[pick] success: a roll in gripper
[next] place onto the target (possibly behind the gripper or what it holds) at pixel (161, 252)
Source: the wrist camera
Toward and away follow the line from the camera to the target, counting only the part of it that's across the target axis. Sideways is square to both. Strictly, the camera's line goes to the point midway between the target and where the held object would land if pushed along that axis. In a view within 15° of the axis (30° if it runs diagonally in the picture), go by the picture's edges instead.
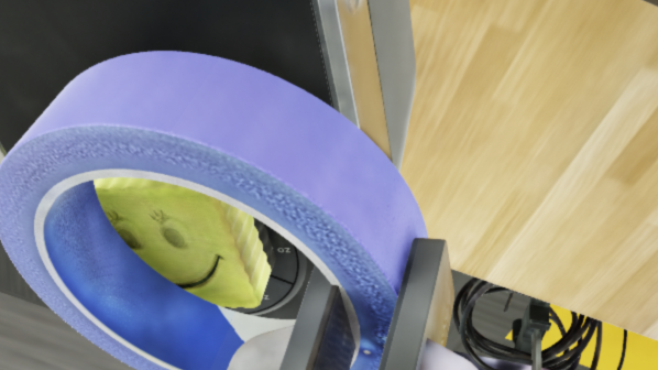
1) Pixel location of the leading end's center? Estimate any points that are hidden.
(230, 227)
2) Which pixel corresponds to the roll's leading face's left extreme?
(45, 132)
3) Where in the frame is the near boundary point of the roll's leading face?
(302, 87)
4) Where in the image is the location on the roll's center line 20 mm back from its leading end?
(200, 286)
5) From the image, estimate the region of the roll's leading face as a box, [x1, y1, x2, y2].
[45, 49, 430, 345]
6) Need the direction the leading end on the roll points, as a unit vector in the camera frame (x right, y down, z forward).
[0.30, -0.74, 0.60]
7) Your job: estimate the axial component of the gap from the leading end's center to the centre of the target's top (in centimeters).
0.85 cm
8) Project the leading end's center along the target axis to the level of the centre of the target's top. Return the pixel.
(239, 205)
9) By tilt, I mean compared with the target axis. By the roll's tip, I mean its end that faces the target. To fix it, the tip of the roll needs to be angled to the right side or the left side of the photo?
It needs to be angled to the left side.
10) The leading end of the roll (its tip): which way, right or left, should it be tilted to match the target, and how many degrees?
Left, 3°
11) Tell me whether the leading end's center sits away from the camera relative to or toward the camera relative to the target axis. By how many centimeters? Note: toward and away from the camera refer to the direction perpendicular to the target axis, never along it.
toward, 3.18 cm
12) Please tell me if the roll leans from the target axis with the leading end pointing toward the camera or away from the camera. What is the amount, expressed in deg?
toward, 6 degrees
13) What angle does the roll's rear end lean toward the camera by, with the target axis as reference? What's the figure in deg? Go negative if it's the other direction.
-6
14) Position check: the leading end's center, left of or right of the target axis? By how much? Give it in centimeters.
right, 1.42 cm
